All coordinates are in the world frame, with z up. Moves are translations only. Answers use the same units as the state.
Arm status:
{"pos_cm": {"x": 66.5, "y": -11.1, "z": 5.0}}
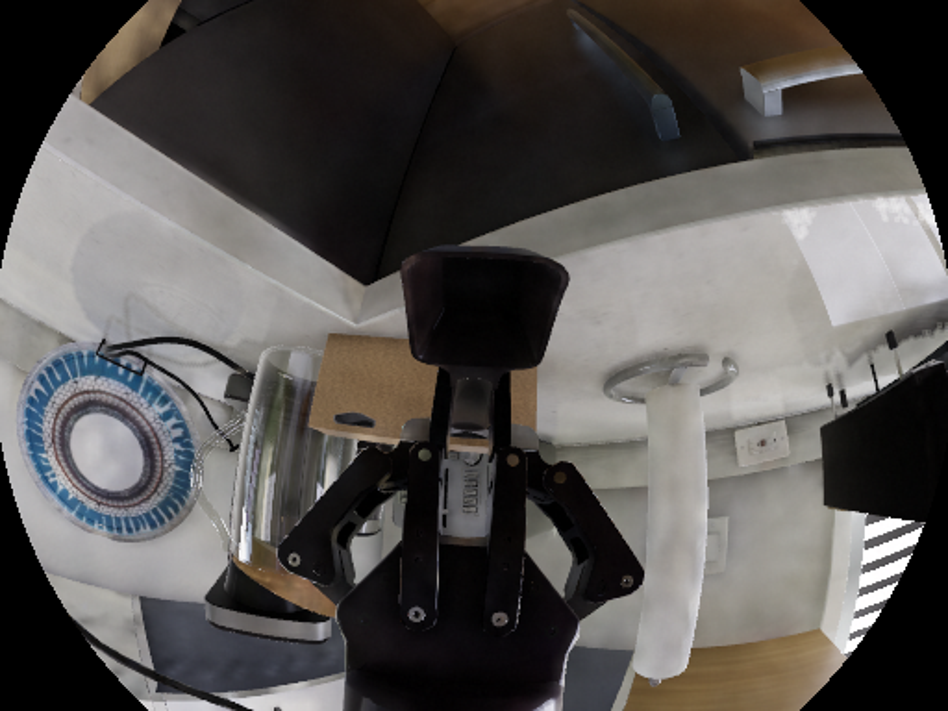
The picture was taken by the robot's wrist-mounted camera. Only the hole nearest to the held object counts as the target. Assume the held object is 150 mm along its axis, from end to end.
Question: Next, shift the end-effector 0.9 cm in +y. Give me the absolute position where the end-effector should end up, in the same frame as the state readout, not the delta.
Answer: {"x": 66.5, "y": -10.2, "z": 5.0}
